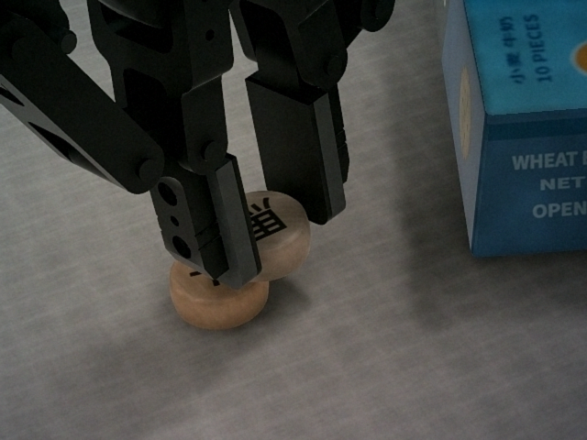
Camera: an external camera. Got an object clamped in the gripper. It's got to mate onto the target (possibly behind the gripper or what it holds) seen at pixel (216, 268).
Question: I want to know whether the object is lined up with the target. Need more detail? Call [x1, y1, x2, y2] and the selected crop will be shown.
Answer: [80, 80, 440, 440]
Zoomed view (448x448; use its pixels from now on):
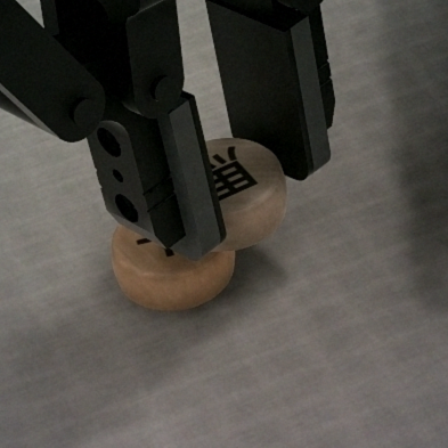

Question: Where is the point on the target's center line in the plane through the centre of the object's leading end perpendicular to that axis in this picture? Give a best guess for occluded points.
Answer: [168, 223]

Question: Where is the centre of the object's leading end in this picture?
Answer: [227, 213]

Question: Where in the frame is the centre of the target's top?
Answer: [169, 234]

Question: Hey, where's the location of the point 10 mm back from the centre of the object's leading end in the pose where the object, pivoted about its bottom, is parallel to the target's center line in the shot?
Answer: [222, 176]

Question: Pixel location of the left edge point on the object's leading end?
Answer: [167, 223]

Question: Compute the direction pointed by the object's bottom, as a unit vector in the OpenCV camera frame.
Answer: [0.11, 0.76, 0.64]

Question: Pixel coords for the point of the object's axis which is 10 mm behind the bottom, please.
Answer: [221, 176]

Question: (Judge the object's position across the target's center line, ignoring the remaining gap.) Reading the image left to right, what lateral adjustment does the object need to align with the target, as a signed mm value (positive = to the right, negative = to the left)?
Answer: -12.2 mm

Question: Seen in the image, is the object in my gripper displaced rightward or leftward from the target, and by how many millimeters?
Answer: Rightward, 12.2 mm

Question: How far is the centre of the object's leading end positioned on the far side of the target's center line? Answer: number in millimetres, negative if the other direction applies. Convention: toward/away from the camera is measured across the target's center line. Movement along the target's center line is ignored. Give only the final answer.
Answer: 0.2

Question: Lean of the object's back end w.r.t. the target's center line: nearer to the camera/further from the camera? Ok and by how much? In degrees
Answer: Further, 0.6°

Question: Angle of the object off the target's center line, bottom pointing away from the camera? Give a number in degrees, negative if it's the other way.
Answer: -0.6
